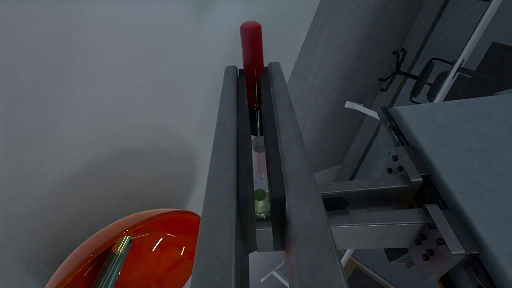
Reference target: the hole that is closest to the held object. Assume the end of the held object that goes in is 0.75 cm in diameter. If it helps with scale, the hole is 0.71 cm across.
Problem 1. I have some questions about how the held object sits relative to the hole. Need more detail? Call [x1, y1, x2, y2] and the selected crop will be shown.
[210, 120, 310, 220]
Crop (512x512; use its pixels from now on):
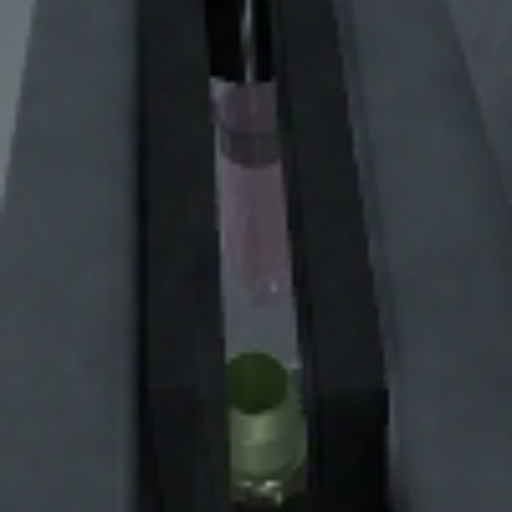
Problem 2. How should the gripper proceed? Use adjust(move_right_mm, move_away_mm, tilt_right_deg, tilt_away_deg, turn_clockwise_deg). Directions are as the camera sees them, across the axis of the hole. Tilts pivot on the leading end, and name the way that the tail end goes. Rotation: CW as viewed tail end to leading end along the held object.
adjust(-2.2, -0.7, 0, 0, 0)
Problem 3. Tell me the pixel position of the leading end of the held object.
(268,284)
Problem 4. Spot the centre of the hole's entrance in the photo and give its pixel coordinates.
(252,382)
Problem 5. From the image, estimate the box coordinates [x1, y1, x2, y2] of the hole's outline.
[216, 352, 288, 413]
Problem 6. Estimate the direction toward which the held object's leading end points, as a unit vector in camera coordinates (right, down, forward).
[0.07, 0.69, 0.72]
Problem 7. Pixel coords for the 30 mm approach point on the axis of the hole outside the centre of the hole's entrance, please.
(234,182)
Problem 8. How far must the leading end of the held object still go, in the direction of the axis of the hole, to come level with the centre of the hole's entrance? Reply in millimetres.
15 mm
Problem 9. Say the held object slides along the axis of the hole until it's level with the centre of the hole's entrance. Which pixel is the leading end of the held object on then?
(274,375)
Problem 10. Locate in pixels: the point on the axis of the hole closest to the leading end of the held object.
(244,292)
